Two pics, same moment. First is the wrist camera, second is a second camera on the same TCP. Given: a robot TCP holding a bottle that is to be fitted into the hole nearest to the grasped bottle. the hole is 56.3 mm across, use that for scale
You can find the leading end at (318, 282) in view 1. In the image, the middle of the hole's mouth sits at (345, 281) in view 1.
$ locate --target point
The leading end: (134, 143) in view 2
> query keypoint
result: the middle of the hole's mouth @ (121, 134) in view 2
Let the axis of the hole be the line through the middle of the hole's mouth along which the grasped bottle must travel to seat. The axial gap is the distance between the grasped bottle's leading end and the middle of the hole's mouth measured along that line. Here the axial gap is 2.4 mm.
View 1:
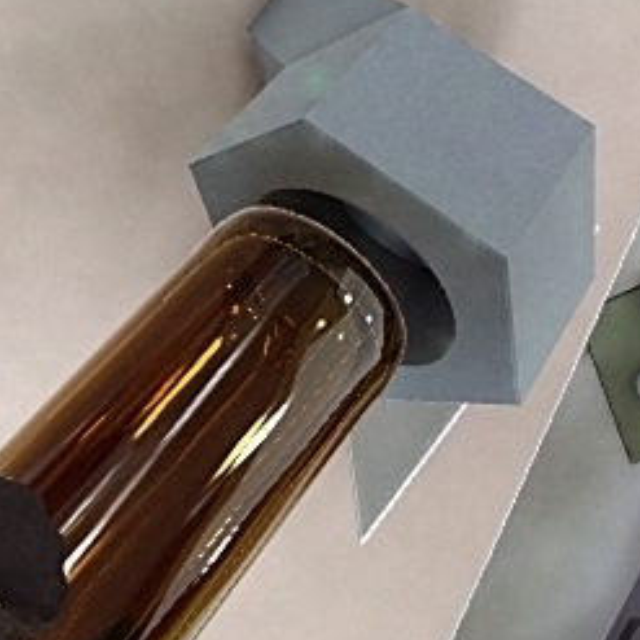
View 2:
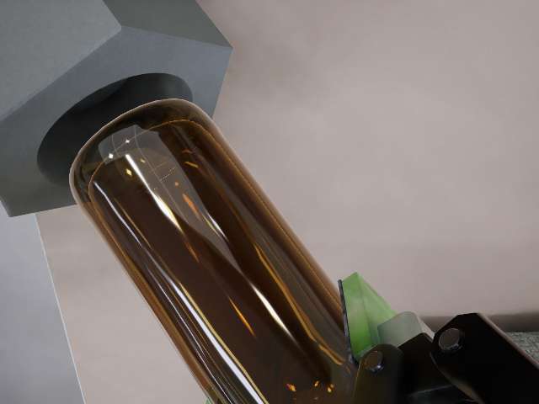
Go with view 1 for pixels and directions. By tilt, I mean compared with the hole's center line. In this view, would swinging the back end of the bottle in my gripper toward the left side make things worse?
Yes
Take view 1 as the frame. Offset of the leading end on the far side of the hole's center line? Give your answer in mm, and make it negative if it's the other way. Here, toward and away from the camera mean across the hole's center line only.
4.0
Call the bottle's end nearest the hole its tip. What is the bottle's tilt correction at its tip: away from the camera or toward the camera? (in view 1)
The tip needs 2° away from the camera.
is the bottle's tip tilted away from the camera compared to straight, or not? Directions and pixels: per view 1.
no
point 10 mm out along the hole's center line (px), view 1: (322, 311)
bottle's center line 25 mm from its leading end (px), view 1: (254, 357)
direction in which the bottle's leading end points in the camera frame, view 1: [0.62, -0.64, 0.46]
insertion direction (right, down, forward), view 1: [0.59, -0.64, 0.49]
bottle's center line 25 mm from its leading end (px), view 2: (174, 199)
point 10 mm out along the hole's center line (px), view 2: (137, 157)
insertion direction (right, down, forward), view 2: [-0.58, -0.79, 0.20]
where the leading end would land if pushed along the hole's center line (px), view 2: (131, 138)
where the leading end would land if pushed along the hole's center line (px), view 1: (324, 275)
